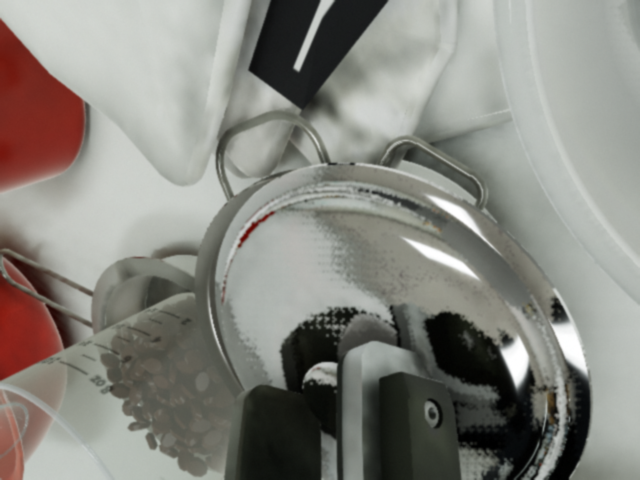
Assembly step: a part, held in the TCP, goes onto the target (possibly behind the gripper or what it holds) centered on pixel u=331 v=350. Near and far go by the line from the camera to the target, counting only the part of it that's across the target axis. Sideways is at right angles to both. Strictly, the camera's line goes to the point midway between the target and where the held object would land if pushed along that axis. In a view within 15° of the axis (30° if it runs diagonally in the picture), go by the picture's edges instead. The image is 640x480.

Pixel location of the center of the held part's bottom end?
(371, 358)
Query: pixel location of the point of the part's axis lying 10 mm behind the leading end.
(351, 381)
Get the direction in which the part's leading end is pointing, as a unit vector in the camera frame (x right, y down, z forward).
[0.53, -0.37, 0.76]
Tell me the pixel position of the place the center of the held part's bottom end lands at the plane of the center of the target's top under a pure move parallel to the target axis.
(389, 336)
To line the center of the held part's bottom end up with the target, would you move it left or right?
Left
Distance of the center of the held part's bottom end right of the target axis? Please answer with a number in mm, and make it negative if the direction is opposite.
8.9
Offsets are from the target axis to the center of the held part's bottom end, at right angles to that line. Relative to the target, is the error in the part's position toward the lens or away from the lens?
Toward the lens
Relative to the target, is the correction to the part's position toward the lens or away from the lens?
Away from the lens
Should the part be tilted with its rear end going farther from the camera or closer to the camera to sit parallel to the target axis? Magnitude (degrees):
1° closer
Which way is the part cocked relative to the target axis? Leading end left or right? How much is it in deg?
1° right
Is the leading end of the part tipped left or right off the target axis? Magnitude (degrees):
1° right
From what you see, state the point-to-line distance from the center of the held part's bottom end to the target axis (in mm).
19.8
